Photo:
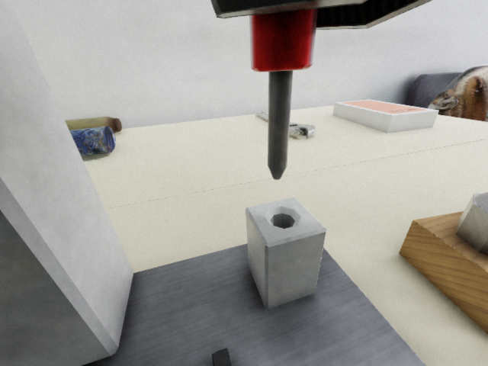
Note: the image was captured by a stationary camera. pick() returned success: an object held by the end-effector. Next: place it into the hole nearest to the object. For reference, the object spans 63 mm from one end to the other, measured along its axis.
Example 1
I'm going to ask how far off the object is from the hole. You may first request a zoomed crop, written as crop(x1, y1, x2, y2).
crop(190, 70, 390, 270)
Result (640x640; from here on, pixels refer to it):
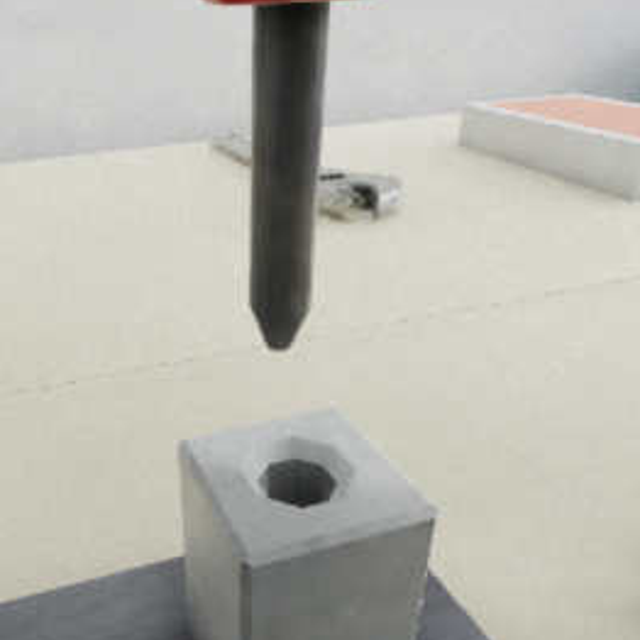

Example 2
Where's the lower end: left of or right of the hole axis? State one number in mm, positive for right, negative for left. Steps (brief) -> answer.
Lower end at (278, 347), hole at (297, 469)
Gap along the axis ≈ 17.4 mm
Pushed straight in, it lands at (275, 474)
Its miss has a component of 22.5 px left
Scale that way ≈ 8.35 px/mm
Offset = 22.5 / 8.35 = 2.7 mm
Answer: -2.7
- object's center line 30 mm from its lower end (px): (289, 40)
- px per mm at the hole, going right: 8.3
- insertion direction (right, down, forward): [0.05, 0.88, 0.48]
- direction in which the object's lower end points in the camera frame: [0.05, 0.87, 0.49]
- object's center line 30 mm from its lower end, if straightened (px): (287, 40)
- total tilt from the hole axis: 1°
